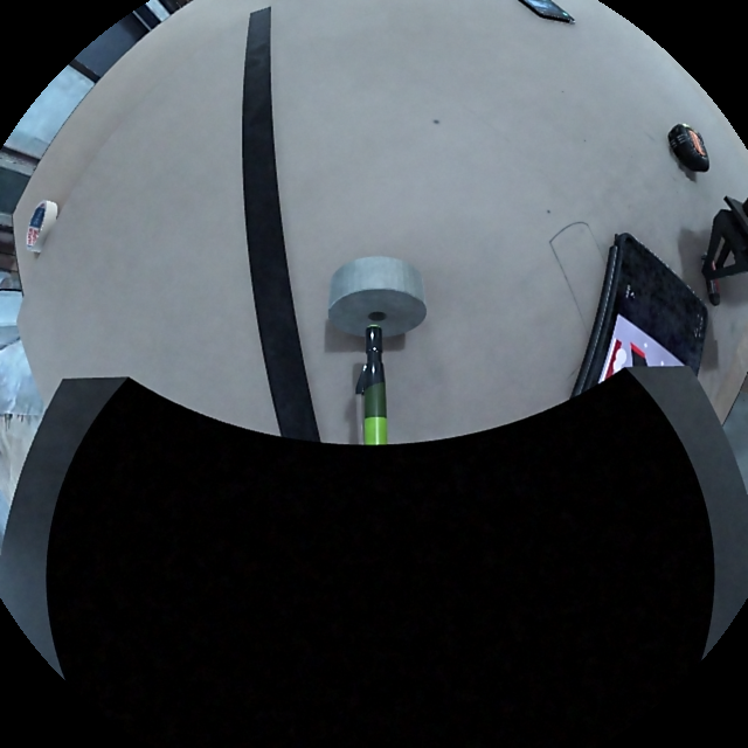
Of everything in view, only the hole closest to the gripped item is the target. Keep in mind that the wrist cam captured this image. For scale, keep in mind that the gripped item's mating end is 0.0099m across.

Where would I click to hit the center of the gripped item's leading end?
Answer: (373, 327)
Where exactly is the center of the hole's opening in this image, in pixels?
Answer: (377, 316)
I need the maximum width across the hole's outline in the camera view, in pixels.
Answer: 19 px
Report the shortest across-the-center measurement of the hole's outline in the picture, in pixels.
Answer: 10 px
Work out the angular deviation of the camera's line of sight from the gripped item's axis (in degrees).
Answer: 62 deg
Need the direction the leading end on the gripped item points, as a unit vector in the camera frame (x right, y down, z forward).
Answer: [-0.02, -0.95, 0.32]
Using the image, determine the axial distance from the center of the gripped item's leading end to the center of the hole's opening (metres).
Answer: 0.007 m
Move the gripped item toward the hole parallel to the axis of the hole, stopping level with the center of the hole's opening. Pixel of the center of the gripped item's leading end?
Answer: (373, 316)
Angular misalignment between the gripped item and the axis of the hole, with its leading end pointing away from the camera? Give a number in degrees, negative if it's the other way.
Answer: 0
